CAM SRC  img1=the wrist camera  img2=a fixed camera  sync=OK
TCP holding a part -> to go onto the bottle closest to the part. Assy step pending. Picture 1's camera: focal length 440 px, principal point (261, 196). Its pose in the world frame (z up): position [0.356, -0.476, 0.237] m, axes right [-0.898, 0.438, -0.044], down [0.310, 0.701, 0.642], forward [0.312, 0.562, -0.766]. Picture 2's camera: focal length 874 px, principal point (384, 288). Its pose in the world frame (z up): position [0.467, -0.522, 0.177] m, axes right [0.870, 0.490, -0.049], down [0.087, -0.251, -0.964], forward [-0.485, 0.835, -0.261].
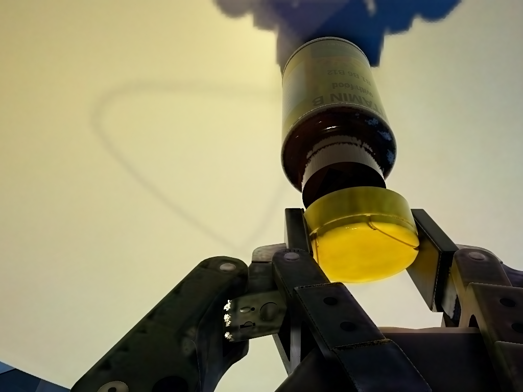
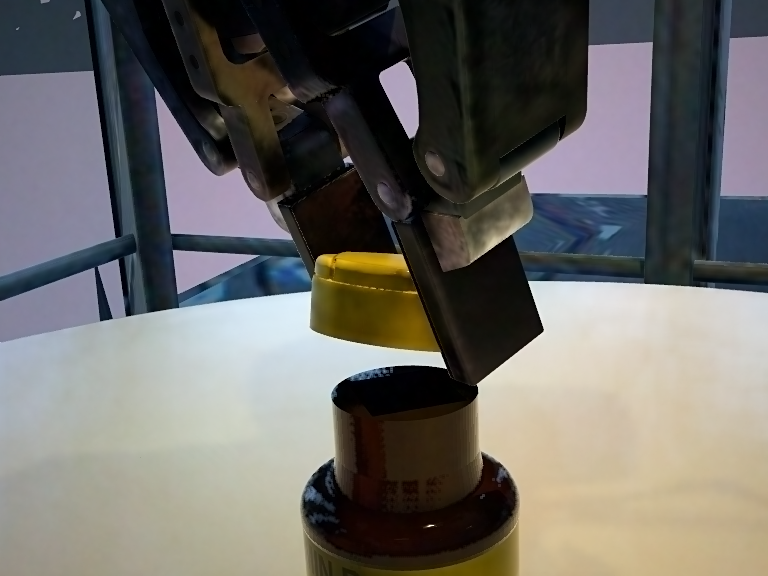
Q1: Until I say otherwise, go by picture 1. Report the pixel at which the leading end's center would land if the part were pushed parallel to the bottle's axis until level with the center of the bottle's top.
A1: (351, 198)
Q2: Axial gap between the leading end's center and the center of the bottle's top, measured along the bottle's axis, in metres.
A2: 0.0118 m
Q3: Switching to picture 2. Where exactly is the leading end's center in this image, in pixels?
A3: (399, 335)
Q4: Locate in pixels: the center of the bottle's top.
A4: (404, 391)
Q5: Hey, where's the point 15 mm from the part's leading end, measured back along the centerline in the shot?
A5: (406, 267)
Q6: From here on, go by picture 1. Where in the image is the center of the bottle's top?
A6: (343, 195)
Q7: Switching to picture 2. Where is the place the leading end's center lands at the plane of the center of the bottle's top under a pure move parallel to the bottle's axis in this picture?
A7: (401, 385)
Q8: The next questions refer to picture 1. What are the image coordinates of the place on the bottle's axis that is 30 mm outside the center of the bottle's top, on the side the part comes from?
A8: (352, 252)
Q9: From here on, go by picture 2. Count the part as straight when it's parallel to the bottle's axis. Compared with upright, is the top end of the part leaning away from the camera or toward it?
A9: away
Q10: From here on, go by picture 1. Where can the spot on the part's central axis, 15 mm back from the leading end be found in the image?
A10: (361, 254)
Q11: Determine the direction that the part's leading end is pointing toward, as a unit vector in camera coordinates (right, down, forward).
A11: [-0.01, -0.80, 0.60]
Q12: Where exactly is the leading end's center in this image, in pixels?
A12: (355, 219)
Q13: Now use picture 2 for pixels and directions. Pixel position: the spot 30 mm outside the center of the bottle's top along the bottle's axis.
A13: (398, 257)
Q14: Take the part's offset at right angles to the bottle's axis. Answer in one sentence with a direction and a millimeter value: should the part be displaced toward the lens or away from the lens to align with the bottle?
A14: It should be displaced 3.4 mm toward the lens.
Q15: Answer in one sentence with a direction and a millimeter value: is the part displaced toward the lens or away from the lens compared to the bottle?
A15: It is displaced 3.4 mm away from the lens.
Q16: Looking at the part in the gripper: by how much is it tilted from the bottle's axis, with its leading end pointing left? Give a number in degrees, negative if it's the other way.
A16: 9.1
